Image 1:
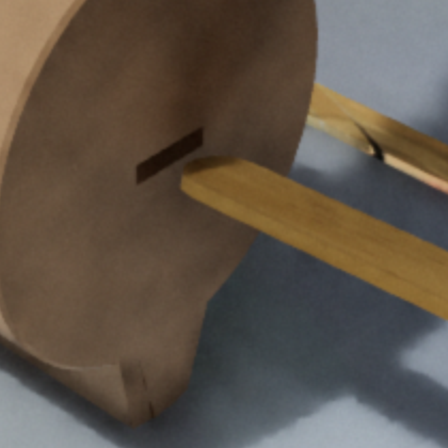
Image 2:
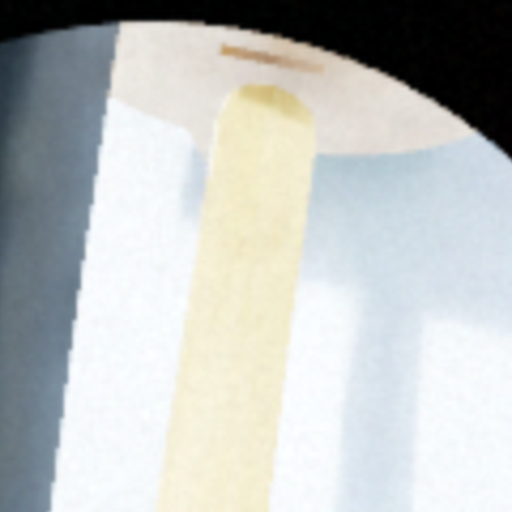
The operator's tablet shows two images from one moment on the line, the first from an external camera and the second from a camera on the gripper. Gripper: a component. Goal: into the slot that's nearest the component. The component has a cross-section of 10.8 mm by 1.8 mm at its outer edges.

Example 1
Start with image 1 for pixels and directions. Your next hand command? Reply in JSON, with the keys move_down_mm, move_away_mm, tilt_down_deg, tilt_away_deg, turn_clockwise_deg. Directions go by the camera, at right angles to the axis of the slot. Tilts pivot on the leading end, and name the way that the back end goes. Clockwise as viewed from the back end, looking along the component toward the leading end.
{"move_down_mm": 0.2, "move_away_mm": -0.4, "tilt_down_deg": 2, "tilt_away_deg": 0, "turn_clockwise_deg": -13}
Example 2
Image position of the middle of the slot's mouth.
(170, 155)
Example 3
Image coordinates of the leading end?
(193, 166)
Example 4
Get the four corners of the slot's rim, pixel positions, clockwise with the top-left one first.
(136, 165), (203, 125), (202, 145), (135, 186)
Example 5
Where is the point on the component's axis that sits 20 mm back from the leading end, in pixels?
(333, 231)
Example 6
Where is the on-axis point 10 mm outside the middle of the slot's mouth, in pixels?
(235, 189)
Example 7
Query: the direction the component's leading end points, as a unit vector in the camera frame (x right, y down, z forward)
[-0.77, -0.46, 0.45]
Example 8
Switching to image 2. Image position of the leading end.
(272, 88)
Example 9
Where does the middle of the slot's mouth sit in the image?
(273, 59)
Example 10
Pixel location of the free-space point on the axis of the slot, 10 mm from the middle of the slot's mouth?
(258, 145)
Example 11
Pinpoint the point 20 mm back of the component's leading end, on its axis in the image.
(247, 265)
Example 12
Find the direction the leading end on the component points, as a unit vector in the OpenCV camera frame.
[0.12, -0.95, 0.27]
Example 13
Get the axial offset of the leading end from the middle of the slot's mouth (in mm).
3.3
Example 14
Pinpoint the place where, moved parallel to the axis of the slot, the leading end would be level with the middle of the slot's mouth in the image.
(276, 61)
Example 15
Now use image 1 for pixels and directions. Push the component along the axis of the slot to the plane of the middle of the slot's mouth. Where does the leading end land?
(172, 155)
